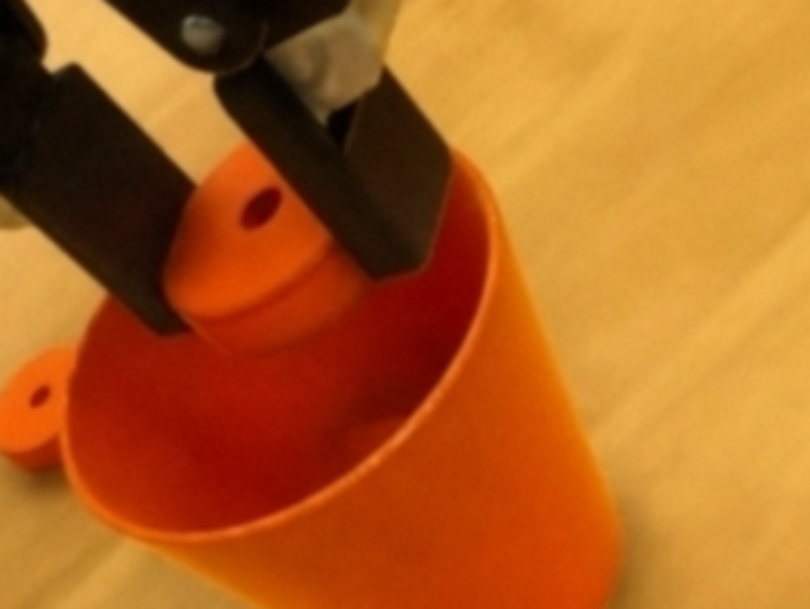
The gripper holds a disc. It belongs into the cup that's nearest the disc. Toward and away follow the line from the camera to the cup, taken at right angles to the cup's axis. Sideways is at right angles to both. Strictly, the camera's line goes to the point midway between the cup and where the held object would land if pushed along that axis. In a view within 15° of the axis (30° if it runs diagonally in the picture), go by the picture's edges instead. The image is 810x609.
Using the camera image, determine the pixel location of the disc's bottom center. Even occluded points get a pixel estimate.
[304, 252]

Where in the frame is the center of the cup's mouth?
[258, 320]

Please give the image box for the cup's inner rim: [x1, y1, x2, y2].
[66, 134, 488, 530]

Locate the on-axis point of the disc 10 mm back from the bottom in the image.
[261, 209]

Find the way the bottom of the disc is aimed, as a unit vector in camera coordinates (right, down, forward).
[0.64, 0.51, 0.58]

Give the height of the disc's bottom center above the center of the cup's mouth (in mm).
11.8 mm

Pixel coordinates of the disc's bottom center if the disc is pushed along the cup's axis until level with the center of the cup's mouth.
[343, 302]

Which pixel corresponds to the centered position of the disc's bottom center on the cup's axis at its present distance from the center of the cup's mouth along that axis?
[217, 273]

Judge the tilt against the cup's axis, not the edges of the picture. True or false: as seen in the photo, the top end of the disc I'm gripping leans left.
True

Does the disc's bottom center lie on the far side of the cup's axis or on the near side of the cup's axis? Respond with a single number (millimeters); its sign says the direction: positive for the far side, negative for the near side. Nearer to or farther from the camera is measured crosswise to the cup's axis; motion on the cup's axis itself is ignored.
-9.7

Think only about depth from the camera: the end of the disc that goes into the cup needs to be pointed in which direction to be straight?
Away from the camera

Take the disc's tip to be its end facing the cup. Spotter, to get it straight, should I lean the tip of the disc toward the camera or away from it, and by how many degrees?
Away from the camera, 3°
